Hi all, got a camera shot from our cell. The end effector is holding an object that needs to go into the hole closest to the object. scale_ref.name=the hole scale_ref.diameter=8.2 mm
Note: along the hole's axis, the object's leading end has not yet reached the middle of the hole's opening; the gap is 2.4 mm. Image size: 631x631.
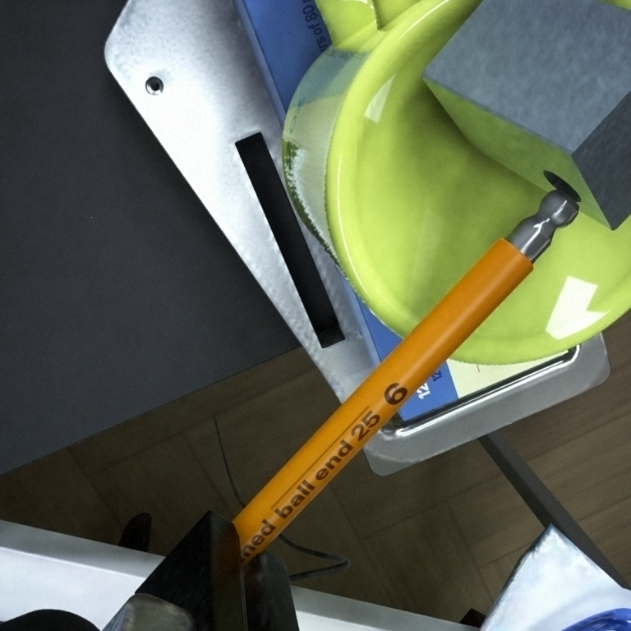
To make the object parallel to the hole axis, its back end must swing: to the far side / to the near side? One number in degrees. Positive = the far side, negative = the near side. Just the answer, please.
-0.4
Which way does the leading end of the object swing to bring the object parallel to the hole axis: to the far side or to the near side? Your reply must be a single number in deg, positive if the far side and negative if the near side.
0.4
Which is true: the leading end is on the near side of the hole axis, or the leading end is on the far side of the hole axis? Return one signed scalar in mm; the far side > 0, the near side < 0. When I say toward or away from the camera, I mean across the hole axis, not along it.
-6.9
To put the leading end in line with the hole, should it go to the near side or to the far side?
Far side
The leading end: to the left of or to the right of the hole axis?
Right
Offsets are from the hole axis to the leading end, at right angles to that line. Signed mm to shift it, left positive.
2.1 mm
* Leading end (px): (568, 198)
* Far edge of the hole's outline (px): (558, 190)
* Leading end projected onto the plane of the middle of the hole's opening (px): (579, 187)
